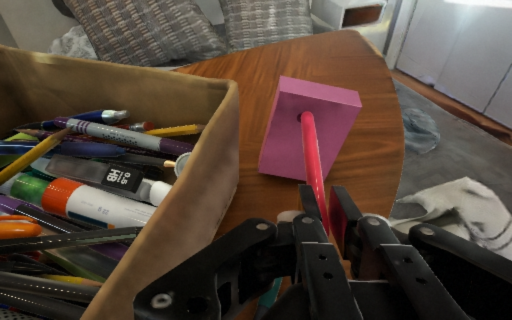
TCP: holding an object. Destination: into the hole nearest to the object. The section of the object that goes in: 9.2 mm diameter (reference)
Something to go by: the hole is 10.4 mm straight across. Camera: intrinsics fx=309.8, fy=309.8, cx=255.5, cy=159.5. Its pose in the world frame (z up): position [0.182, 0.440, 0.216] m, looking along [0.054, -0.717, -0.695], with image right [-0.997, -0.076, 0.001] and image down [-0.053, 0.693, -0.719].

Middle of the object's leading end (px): (306, 114)
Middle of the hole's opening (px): (303, 117)
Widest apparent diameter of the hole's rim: 14 px
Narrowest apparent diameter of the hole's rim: 11 px
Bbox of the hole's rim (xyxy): [296, 112, 310, 123]
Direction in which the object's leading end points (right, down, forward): [0.04, -0.73, 0.68]
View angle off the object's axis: 39.4°
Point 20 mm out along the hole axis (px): (304, 134)
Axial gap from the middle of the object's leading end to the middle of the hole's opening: 10 mm
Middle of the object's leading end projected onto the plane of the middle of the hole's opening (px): (306, 107)
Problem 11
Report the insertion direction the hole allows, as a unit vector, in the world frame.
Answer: [0.00, -1.00, 0.00]
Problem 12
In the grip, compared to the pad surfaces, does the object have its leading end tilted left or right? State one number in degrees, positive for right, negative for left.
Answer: -0.2
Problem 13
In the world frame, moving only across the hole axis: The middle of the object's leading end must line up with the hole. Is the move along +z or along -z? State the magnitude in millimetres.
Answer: 10 mm -z
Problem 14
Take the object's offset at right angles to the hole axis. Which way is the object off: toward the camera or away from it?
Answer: Toward the camera, 10 mm.
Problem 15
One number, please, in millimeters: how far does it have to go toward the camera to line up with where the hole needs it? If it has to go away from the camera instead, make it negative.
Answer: -10 mm
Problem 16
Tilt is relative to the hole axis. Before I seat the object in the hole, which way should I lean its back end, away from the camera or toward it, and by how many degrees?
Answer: Toward the camera, by 3.6 degrees.
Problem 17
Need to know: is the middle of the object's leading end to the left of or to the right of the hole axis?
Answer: Right
